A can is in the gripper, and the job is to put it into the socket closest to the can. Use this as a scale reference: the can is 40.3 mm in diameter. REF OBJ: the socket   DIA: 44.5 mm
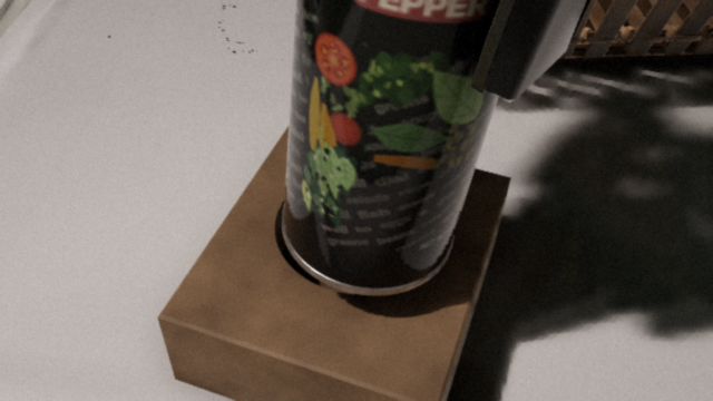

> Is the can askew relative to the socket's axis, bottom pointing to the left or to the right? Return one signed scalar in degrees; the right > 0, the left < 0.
-5
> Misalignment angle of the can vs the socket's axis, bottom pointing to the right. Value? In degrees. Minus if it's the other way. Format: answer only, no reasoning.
-5
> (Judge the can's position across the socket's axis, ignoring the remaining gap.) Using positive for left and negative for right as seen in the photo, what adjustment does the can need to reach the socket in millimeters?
+1 mm
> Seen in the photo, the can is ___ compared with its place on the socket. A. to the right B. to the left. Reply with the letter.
A
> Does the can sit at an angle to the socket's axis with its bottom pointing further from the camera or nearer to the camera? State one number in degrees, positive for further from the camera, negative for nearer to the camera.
1
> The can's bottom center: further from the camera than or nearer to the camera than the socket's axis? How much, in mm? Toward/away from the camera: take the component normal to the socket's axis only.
nearer, 11 mm
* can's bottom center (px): (367, 226)
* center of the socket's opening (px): (361, 225)
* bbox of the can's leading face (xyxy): [281, 166, 451, 297]
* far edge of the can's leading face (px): (370, 167)
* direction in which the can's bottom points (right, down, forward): [-0.11, 0.68, 0.72]
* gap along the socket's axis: 12 mm
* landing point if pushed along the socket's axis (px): (365, 258)
